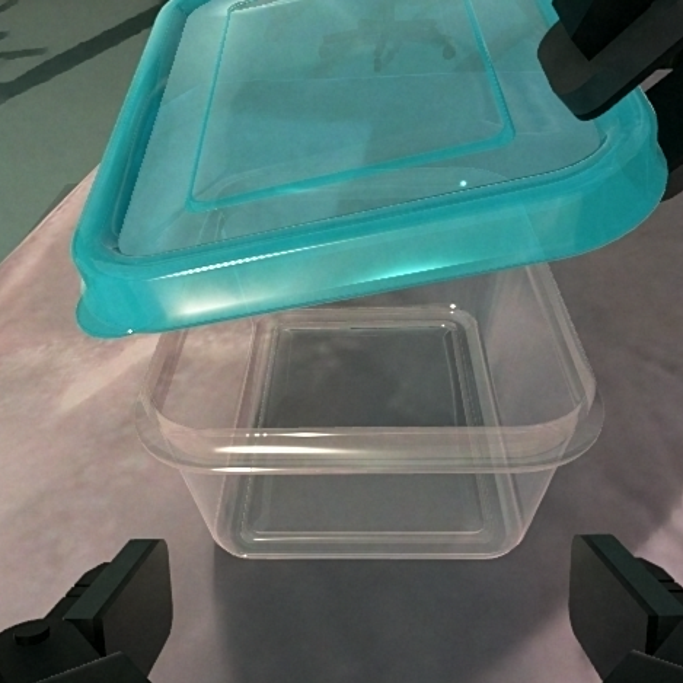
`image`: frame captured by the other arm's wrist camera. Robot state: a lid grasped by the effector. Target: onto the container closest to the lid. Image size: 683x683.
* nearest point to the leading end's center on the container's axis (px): (361, 97)

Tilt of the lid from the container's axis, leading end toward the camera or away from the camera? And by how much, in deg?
10° away

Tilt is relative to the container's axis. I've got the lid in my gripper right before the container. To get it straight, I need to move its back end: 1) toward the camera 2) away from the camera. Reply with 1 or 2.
2
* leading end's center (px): (346, 91)
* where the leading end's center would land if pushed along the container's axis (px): (350, 257)
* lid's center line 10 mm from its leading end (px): (336, 48)
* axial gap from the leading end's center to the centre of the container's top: 43.1 mm

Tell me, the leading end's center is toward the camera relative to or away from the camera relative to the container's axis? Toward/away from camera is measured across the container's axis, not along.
away

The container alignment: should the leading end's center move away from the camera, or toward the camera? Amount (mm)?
4.7 mm toward

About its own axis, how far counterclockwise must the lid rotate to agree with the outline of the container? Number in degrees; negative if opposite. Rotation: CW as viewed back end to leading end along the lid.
-1

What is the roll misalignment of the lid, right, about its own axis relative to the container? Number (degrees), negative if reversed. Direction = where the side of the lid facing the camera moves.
+1

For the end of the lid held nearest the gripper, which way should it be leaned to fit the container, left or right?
right

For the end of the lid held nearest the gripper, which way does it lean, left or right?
left
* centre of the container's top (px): (363, 265)

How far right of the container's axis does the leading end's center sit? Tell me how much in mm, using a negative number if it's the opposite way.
-3.5

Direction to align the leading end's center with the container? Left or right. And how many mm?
3.5 mm right
